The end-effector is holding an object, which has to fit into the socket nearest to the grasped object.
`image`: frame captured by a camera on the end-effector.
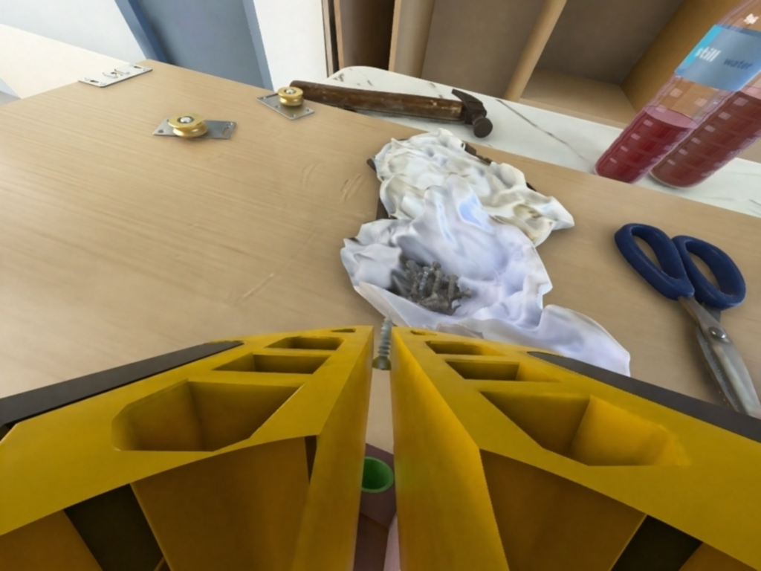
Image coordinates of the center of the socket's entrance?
[369, 472]

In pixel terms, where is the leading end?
[381, 368]

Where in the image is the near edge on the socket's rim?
[367, 488]

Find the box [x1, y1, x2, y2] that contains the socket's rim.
[348, 458, 390, 489]

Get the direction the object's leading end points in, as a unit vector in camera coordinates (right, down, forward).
[-0.15, 0.99, -0.08]

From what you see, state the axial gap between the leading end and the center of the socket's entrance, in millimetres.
24.9 mm

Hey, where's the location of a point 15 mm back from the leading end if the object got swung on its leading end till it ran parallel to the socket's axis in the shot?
[388, 316]

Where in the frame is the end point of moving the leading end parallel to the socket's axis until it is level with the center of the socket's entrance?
[368, 459]

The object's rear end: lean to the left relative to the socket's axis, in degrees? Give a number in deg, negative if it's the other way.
0

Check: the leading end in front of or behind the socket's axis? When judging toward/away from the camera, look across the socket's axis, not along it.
behind

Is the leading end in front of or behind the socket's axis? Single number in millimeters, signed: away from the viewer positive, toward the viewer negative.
4.9

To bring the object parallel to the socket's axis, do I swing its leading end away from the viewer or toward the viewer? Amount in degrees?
0 deg

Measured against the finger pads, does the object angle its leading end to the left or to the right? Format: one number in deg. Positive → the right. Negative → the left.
-7
